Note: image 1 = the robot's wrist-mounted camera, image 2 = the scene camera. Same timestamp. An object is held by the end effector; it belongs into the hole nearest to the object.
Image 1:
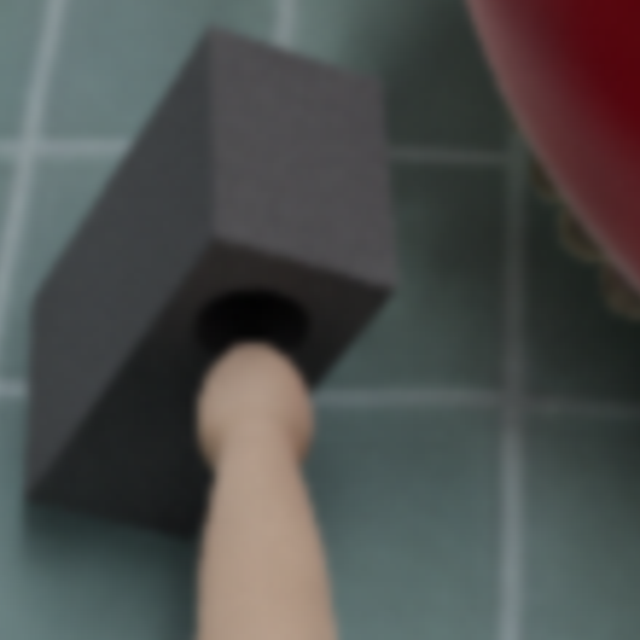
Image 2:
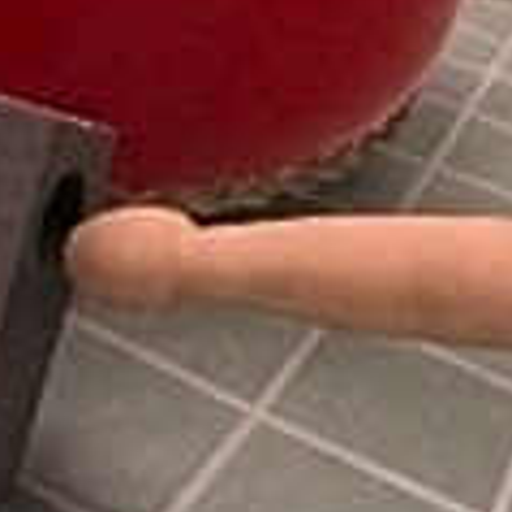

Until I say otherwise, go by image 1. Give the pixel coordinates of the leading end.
(251, 364)
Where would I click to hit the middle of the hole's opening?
(251, 326)
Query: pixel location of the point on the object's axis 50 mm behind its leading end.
(266, 635)
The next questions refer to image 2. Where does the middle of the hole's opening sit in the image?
(61, 220)
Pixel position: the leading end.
(72, 254)
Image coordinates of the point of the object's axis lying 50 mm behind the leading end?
(423, 280)
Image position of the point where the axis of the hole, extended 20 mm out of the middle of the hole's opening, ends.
(192, 264)
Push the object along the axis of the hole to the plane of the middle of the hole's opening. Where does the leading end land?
(58, 249)
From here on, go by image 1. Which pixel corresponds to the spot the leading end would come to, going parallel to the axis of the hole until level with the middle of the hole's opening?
(251, 350)
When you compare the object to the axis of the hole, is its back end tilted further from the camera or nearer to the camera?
Nearer
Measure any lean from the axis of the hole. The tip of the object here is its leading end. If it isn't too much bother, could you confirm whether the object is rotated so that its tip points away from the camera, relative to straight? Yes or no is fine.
Yes
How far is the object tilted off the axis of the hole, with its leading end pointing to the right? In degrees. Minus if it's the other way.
-1
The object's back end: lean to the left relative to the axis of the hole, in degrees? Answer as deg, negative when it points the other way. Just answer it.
-1
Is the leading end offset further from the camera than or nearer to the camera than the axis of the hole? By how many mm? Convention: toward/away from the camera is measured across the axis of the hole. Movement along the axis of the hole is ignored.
Further, 5 mm
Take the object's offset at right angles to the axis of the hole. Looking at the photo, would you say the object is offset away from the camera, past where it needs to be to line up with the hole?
Yes
